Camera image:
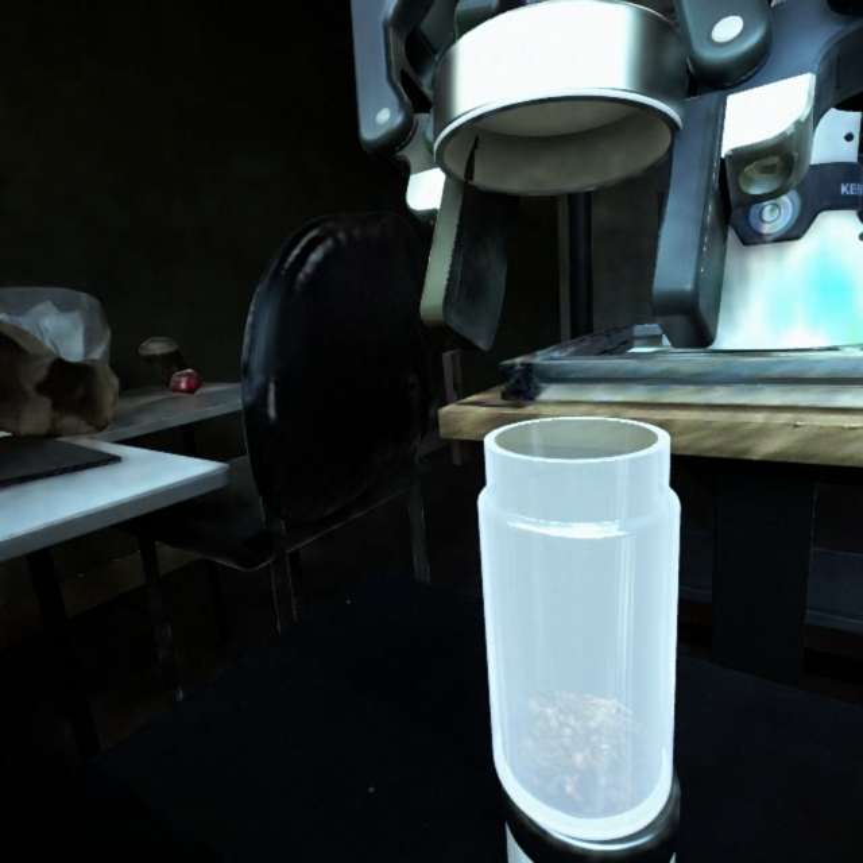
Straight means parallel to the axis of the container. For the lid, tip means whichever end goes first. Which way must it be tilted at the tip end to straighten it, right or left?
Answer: right
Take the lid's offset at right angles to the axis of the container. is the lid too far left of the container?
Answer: yes
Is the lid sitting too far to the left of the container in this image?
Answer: Yes
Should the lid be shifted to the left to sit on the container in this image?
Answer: No
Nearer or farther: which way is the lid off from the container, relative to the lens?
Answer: Nearer
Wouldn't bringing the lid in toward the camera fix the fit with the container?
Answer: No
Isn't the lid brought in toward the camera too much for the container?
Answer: Yes
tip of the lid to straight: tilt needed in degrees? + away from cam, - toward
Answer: +9°
